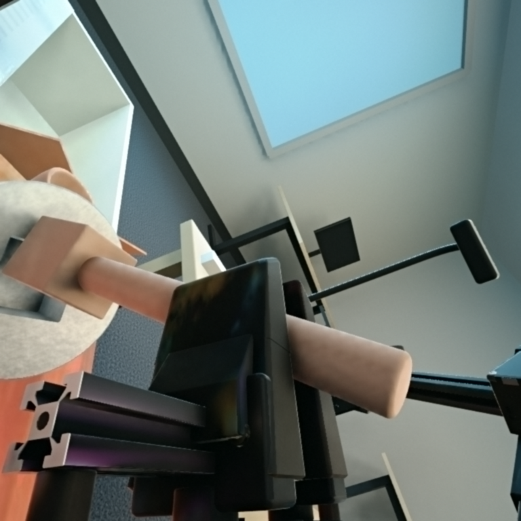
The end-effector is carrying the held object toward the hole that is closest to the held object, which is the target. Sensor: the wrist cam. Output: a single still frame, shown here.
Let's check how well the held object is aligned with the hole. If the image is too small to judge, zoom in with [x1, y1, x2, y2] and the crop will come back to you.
[0, 110, 250, 360]
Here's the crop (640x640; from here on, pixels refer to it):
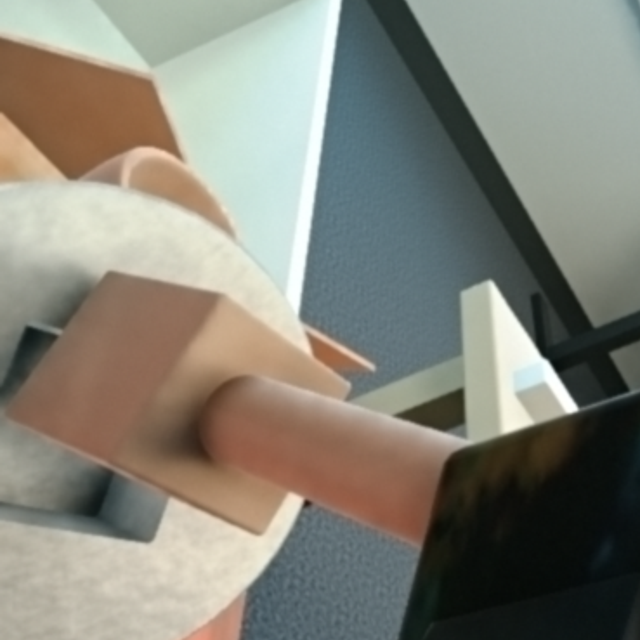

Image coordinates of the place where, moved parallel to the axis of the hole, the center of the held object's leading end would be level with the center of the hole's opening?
(120, 379)

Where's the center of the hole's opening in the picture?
(94, 438)

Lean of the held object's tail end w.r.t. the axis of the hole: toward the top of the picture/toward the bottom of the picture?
down

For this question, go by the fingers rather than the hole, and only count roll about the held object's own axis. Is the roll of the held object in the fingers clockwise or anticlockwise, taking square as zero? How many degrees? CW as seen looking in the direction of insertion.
2° clockwise

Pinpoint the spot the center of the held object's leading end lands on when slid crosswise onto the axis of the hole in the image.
(103, 442)

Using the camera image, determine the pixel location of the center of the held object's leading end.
(129, 382)

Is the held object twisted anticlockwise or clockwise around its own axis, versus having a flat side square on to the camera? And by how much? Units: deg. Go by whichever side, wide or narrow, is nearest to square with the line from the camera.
11° clockwise

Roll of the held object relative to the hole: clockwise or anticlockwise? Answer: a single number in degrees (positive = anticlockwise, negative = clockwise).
-13

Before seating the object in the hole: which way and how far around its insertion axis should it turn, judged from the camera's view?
counterclockwise 13°

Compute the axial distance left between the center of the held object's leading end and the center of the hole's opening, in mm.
4

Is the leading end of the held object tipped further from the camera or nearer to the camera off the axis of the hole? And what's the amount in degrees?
4° nearer

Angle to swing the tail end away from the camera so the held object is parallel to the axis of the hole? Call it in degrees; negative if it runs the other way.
-4

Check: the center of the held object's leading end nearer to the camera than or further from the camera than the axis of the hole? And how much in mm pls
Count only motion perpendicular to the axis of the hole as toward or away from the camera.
0 mm

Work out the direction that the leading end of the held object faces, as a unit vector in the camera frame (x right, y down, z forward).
[-0.81, -0.17, 0.56]

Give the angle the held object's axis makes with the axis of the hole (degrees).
5
